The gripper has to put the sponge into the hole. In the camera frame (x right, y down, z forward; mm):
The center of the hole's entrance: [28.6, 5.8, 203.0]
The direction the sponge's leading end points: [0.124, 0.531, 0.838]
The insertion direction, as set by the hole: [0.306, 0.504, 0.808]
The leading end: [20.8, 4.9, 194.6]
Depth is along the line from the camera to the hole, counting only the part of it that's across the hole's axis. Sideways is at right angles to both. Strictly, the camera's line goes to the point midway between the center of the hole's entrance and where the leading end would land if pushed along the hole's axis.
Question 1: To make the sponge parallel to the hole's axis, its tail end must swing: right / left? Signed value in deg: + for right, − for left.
-10
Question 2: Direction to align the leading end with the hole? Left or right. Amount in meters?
Right, 0.0059 m
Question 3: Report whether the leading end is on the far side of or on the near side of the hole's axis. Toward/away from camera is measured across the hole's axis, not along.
Near side
